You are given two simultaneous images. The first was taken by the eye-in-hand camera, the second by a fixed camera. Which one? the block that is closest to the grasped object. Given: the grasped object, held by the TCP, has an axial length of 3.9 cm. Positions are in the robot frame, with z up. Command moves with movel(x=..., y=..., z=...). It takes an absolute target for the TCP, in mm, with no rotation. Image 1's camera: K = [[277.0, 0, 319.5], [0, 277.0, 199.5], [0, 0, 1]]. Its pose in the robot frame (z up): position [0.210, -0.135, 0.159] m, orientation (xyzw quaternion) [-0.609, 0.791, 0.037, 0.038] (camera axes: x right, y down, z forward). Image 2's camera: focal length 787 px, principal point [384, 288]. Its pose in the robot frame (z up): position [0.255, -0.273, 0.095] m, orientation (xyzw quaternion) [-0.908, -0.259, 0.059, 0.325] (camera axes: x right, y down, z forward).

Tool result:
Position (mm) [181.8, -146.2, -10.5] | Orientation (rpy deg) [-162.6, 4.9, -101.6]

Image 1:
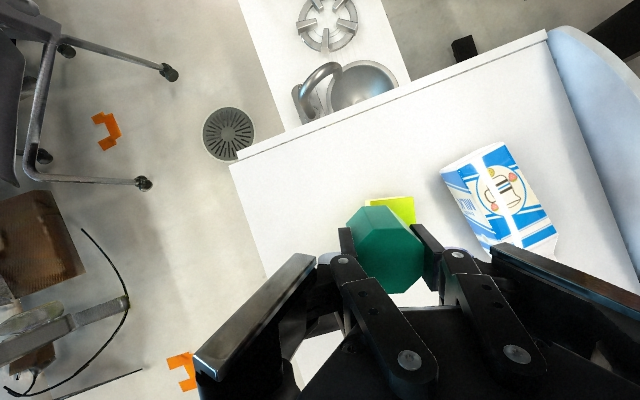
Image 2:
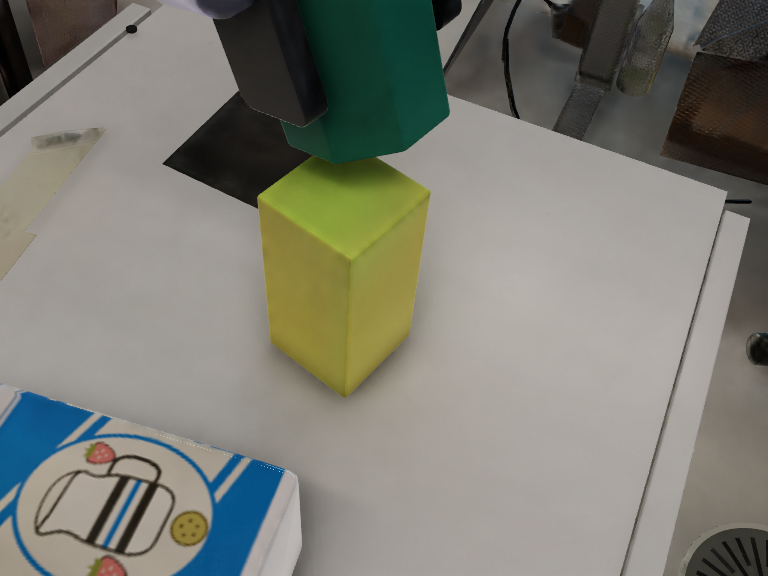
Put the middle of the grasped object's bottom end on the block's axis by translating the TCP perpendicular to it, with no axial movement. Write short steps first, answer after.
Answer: Now at [181.8, -146.2, -10.5]
Move by [4.0, -15.5, 0.0]
x: 181.8 + 4.0 = 185.8
y: -146.2 - 15.5 = -161.7
z: -10.5 + 0.0 = -10.5
Answer: movel(x=185.8, y=-161.7, z=-10.5)

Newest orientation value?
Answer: [-162.6, 4.9, -101.6]
